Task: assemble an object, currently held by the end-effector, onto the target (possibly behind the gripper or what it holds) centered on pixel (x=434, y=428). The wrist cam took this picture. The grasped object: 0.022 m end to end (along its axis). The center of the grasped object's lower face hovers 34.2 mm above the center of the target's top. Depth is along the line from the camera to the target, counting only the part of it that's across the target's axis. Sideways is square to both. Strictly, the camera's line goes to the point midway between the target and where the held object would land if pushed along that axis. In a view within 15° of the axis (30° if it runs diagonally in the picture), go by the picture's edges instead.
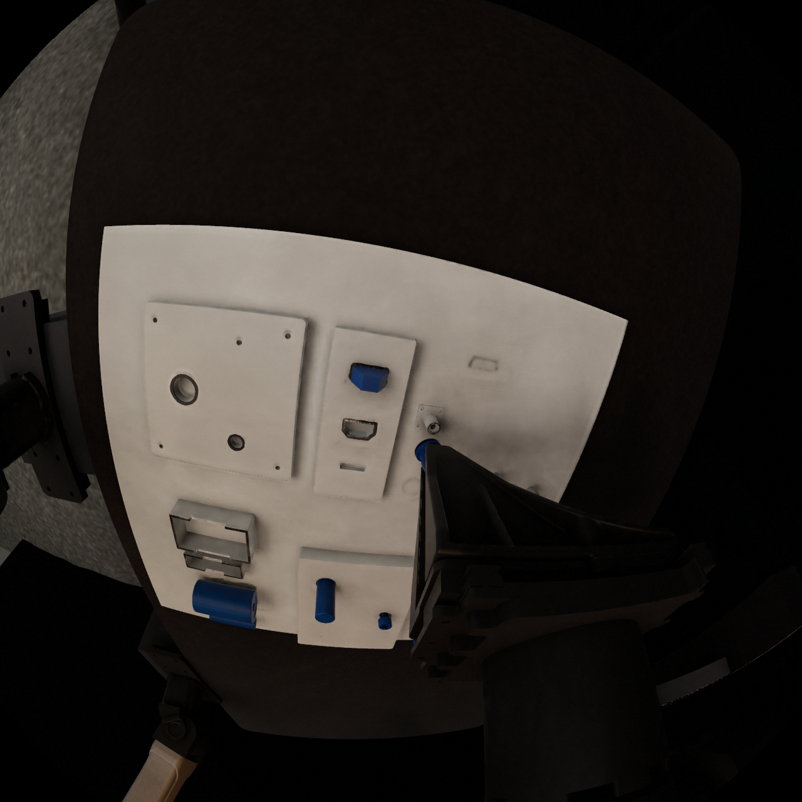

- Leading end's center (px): [427, 448]
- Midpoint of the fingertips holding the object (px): [436, 456]
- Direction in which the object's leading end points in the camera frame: [-0.30, -0.54, 0.79]
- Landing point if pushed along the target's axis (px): [416, 421]
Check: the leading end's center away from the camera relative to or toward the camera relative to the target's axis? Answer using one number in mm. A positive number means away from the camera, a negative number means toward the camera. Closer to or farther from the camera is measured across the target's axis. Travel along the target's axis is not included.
-9.9
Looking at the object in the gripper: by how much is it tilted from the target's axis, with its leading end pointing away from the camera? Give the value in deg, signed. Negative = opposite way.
-15
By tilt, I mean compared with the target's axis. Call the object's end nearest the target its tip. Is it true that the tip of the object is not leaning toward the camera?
No
